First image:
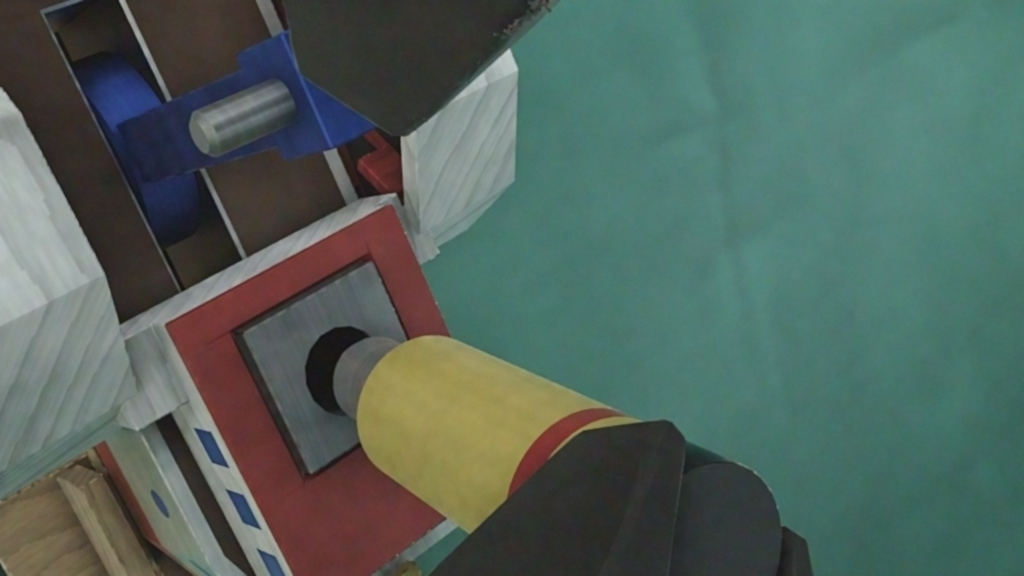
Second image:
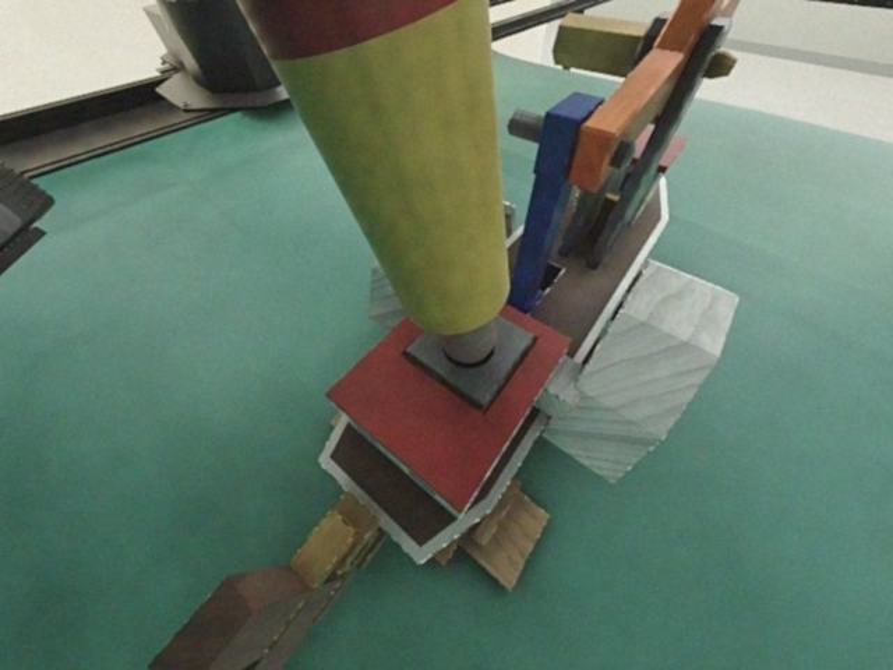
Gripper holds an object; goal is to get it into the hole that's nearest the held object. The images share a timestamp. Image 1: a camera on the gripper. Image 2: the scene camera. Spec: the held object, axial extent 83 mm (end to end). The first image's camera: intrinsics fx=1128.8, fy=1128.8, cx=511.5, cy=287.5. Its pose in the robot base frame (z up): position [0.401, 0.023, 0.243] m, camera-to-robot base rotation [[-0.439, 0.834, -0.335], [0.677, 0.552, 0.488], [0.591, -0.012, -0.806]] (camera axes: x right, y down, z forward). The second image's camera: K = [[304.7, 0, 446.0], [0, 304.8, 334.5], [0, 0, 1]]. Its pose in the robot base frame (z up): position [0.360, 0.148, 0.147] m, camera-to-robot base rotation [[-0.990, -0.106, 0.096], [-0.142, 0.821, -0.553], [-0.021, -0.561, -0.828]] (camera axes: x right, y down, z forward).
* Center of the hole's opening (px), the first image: (345, 370)
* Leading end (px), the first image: (366, 374)
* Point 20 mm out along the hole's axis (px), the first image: (408, 377)
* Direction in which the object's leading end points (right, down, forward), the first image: [-0.52, -0.17, 0.84]
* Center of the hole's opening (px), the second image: (468, 344)
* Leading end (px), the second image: (470, 343)
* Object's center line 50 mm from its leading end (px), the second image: (410, 141)
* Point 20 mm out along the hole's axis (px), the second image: (472, 296)
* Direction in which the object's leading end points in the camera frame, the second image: [0.22, 0.54, 0.81]
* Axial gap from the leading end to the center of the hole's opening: 4 mm
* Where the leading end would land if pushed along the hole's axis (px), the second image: (469, 350)
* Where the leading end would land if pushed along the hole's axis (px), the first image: (355, 373)

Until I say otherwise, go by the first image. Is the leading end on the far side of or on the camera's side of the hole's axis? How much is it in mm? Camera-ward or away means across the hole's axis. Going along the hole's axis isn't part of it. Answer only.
Far side, 2 mm

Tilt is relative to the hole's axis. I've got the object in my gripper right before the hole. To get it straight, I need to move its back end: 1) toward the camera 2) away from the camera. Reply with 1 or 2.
2

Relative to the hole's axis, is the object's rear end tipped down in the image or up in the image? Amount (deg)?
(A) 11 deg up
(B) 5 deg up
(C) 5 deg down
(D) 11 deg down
D

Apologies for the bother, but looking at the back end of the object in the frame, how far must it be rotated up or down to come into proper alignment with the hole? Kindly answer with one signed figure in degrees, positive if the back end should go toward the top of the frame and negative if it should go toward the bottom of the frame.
+11°

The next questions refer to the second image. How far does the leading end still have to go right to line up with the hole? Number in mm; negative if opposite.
0

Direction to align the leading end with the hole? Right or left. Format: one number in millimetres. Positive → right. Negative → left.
0

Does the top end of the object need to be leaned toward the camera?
No

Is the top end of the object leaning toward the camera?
Yes
